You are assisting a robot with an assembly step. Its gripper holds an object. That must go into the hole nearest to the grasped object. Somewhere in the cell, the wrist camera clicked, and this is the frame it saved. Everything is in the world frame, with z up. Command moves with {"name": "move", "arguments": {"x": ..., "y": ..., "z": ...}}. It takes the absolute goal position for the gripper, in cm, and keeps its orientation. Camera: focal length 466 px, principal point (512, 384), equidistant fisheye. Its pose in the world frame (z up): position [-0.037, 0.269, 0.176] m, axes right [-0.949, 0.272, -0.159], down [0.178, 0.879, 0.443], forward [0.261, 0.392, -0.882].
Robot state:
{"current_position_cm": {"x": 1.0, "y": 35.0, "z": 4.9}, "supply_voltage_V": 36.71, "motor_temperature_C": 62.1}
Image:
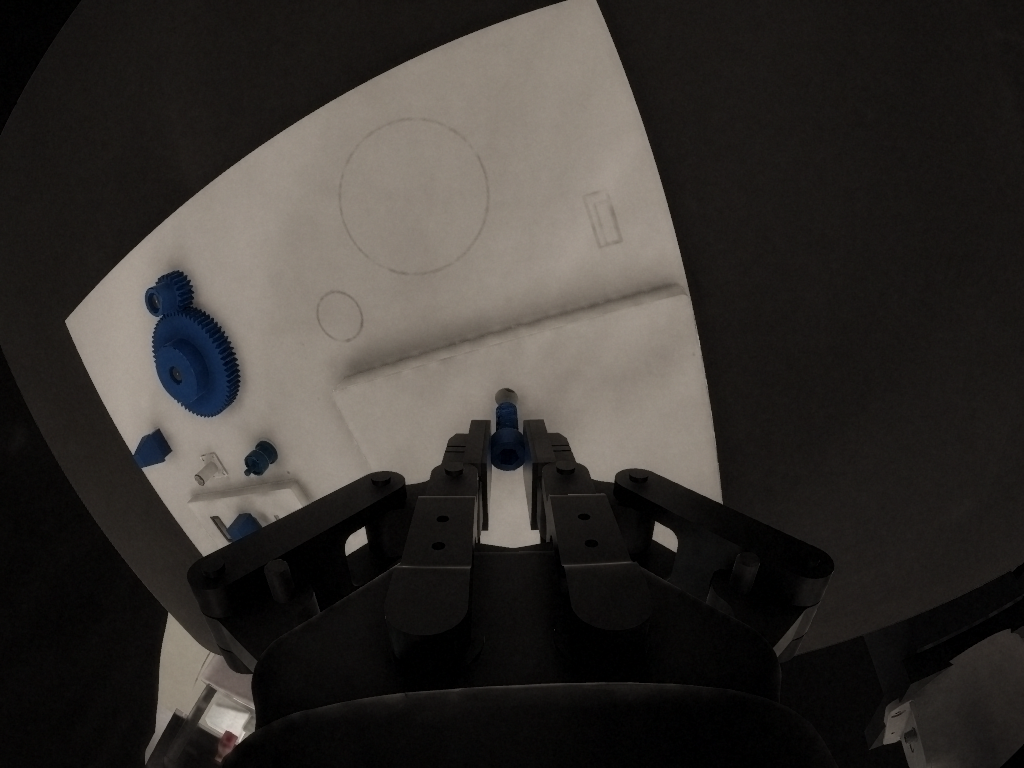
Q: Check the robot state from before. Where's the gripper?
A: {"x": 1.0, "y": 35.0, "z": 4.9}
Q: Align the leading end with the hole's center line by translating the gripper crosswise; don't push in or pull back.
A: {"name": "move", "arguments": {"x": 0.9, "y": 34.7, "z": 4.9}}
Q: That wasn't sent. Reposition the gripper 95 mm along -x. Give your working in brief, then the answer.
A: Now at {"x": 1.0, "y": 35.0, "z": 4.9}
Move by {"x": -9.5, "y": 0.0, "z": 0.0}
x: 1.0 - 9.5 = -8.5
y: 35.0 + 0.0 = 35.0
z: 4.9 + 0.0 = 4.9
Answer: {"name": "move", "arguments": {"x": -8.5, "y": 35.0, "z": 4.9}}
